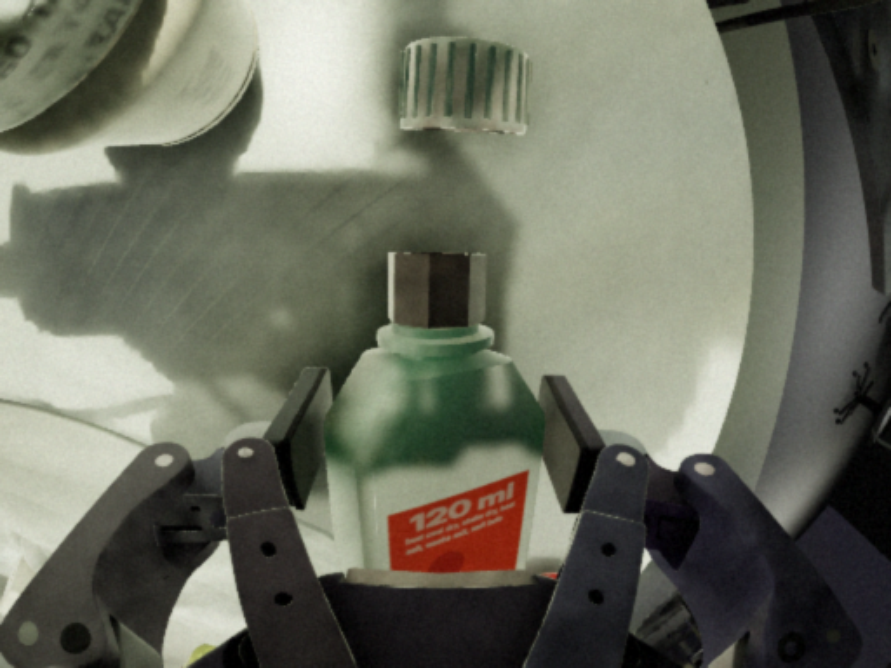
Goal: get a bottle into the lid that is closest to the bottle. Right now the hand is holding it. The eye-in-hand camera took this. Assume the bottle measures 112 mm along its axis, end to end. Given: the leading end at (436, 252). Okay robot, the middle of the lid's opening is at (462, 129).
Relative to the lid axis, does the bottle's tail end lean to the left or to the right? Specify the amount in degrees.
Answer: 1 deg right
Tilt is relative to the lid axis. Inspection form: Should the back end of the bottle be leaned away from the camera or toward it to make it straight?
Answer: The back end should be leaned 14° away from the camera.
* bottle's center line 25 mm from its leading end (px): (434, 349)
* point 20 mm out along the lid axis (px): (458, 208)
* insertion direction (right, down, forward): [0.05, -0.90, -0.43]
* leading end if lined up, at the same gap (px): (456, 251)
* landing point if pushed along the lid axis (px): (442, 127)
